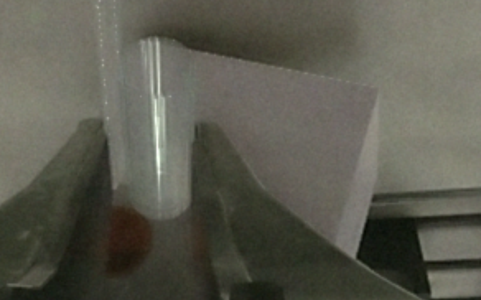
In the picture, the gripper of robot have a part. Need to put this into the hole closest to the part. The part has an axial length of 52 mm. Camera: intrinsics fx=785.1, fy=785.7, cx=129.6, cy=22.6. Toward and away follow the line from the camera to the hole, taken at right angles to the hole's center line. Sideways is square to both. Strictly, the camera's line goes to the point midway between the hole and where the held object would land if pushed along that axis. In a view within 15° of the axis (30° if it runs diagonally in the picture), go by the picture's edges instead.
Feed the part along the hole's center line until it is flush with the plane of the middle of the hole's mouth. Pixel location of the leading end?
(161, 212)
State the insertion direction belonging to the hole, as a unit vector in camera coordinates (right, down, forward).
[0.21, 0.67, 0.71]
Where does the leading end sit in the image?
(152, 188)
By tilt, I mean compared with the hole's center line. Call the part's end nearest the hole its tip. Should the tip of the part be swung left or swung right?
It should be swung right.
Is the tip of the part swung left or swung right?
It's swung left.
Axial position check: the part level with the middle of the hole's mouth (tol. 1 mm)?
no
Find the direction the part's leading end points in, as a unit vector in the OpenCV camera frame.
[0.04, 0.68, 0.73]
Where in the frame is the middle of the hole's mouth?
(105, 238)
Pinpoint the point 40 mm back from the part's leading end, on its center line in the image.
(146, 46)
